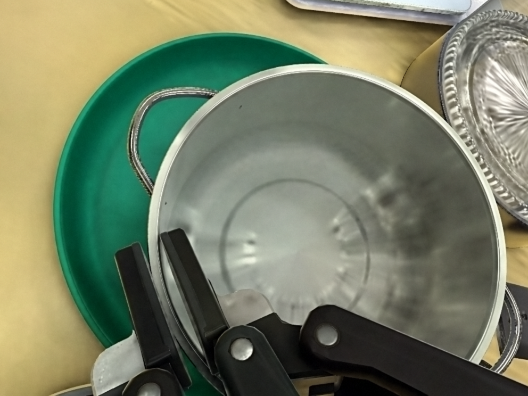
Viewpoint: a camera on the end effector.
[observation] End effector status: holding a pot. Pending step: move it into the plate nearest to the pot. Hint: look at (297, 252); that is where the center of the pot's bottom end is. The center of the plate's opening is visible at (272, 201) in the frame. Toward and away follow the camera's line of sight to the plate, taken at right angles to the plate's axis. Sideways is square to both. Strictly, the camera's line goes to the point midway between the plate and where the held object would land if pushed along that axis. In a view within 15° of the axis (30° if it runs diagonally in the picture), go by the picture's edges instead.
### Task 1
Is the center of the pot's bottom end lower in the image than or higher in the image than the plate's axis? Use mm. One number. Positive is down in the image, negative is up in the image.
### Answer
25.8

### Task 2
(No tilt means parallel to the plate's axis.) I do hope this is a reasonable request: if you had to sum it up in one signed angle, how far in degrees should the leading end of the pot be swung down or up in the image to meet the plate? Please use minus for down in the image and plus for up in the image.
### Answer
+4°

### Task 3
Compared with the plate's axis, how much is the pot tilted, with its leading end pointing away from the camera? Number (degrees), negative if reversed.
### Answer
9

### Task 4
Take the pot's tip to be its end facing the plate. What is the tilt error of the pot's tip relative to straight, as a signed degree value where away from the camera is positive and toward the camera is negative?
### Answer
+9°

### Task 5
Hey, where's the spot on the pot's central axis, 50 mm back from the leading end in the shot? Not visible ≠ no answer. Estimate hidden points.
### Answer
(336, 230)

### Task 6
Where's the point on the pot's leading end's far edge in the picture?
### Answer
(381, 203)

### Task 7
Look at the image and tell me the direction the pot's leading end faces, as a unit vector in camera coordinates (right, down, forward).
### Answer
[-0.21, 0.29, 0.94]

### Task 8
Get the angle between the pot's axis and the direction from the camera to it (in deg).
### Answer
18°

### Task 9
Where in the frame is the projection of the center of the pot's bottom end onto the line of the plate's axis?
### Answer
(278, 196)

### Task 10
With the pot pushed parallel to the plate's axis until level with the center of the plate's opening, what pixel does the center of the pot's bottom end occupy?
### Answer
(290, 254)

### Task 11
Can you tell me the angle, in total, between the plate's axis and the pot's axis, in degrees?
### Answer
9°
